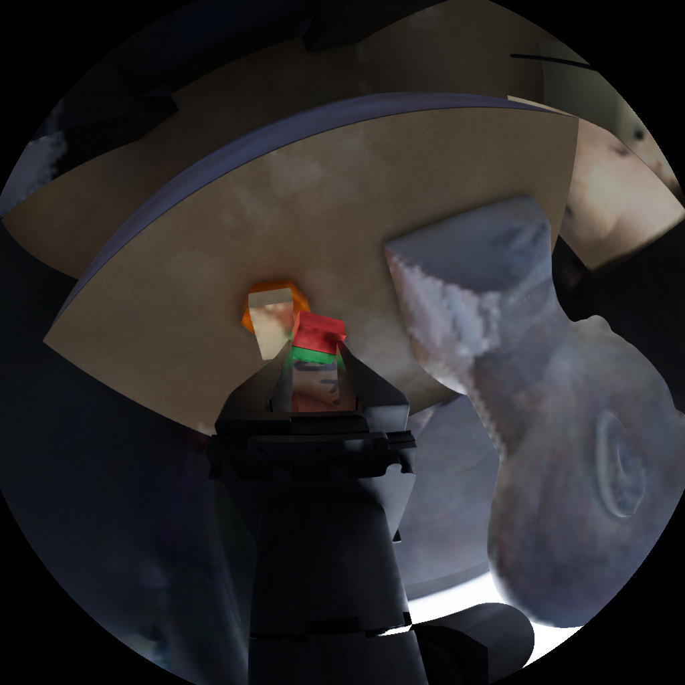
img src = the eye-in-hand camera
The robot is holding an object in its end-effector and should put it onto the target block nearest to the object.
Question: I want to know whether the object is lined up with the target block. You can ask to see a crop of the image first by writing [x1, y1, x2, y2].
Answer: [190, 210, 410, 430]
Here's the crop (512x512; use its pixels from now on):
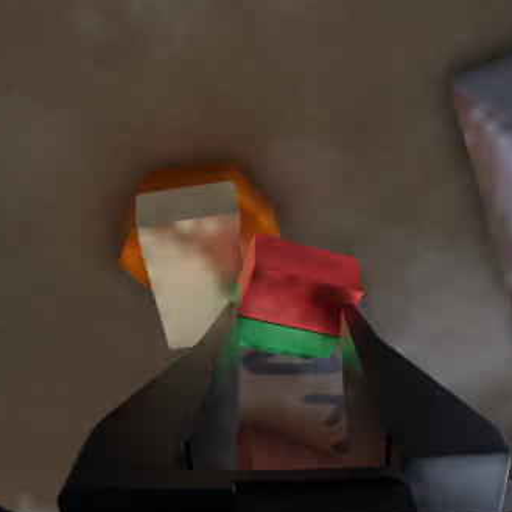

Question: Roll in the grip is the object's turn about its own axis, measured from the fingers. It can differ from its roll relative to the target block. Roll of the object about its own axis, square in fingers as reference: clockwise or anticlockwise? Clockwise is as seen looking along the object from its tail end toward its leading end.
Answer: clockwise

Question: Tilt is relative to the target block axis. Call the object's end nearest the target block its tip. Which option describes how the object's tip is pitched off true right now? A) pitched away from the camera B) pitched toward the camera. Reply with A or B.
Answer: A

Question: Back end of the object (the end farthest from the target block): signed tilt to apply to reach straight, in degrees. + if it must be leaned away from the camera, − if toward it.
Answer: 10°

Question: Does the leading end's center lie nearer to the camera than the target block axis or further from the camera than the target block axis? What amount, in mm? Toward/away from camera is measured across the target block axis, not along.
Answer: nearer, 2 mm

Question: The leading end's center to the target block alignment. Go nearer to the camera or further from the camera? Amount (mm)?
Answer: further, 2 mm

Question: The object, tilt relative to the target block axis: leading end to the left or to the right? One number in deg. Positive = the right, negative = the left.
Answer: 8

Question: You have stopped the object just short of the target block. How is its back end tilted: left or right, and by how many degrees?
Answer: Left, 8°

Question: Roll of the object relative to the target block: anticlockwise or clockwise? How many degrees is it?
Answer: clockwise, 20°

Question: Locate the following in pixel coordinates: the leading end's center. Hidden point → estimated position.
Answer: (291, 280)

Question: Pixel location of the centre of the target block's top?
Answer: (199, 289)

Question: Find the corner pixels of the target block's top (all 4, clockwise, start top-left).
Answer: (134, 227), (239, 212), (252, 338), (169, 351)

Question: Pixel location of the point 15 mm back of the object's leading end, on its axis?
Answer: (294, 314)

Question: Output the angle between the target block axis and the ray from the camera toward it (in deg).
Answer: 48°

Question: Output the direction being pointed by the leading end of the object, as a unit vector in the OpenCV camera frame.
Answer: [-0.12, -0.67, 0.74]

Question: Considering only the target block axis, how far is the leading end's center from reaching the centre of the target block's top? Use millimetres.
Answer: 5 mm

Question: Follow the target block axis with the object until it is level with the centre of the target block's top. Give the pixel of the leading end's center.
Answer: (289, 269)

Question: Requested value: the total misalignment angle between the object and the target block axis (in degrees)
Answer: 12°
